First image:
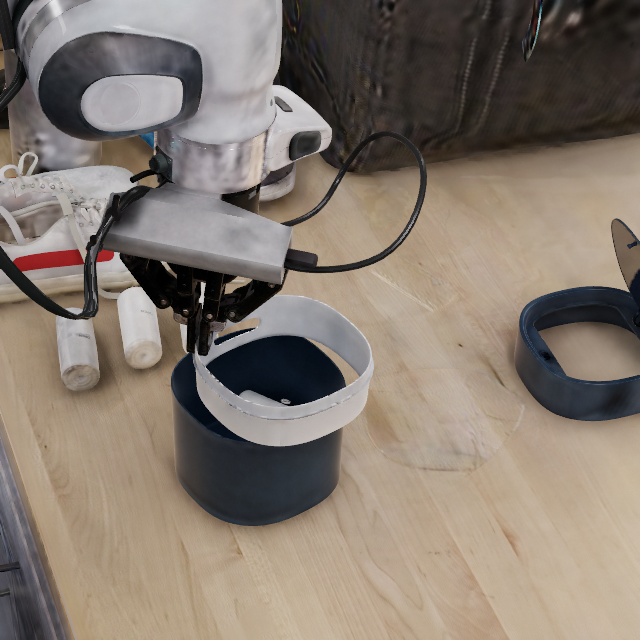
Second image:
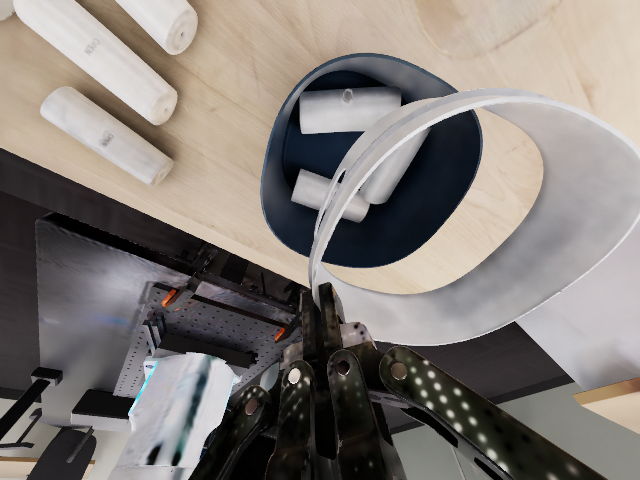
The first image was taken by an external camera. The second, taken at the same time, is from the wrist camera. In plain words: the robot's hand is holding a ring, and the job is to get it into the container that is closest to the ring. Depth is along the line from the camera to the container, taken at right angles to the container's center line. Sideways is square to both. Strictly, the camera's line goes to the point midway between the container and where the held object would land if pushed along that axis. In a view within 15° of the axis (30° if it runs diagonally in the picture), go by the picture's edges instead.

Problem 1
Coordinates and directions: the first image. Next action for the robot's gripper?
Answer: Shift the ring 19 mm left and 28 mm away from the camera. Then push it straight in.
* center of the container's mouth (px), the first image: [258, 383]
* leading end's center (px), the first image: [282, 388]
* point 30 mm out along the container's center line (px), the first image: [258, 355]
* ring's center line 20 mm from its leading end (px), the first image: [282, 369]
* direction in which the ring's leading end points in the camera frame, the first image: [-0.05, 0.78, 0.63]
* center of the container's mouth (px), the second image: [364, 193]
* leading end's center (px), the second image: [419, 225]
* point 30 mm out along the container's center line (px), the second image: [375, 217]
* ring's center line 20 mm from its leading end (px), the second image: [434, 245]
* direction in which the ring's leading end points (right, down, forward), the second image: [-0.04, -0.59, 0.81]
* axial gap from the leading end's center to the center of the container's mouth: 20 mm
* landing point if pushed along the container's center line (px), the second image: [407, 209]
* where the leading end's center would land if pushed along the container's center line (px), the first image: [281, 407]
